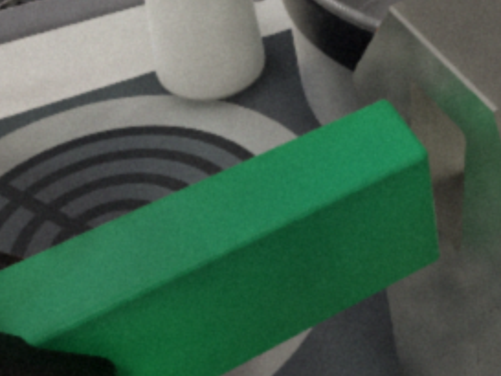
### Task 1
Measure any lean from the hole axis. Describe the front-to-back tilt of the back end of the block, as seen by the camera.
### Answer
Leaning away from the camera
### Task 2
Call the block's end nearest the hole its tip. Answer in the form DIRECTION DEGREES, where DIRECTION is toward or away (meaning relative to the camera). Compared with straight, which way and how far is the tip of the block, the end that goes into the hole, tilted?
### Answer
toward 7
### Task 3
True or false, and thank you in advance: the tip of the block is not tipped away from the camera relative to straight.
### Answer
True
